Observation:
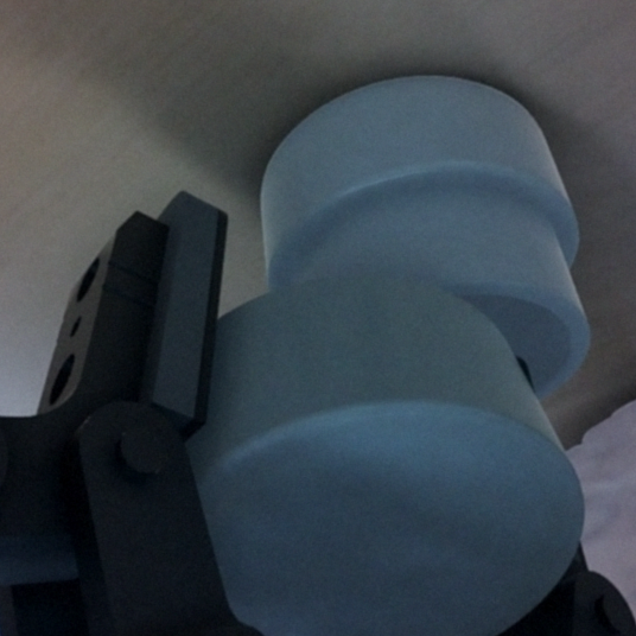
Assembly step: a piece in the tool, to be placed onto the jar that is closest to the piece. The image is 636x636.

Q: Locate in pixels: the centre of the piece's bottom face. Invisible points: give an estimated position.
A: (335, 427)
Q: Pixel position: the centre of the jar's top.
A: (444, 369)
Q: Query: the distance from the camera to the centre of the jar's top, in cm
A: 13.2 cm
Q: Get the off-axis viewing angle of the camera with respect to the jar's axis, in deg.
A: 61
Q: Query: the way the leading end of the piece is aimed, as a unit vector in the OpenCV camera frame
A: [-0.12, -0.57, 0.81]
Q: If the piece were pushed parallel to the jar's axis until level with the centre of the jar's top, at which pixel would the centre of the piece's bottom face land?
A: (327, 367)
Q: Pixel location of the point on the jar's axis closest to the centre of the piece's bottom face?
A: (458, 427)
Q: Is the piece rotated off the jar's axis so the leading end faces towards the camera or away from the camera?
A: Away
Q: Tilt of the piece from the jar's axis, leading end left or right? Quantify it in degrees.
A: 6 degrees left
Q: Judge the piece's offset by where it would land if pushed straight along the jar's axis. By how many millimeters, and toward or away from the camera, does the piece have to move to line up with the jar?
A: 6.3 mm away from the camera.
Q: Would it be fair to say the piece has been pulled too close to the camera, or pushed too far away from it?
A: pulled
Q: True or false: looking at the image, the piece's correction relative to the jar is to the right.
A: True
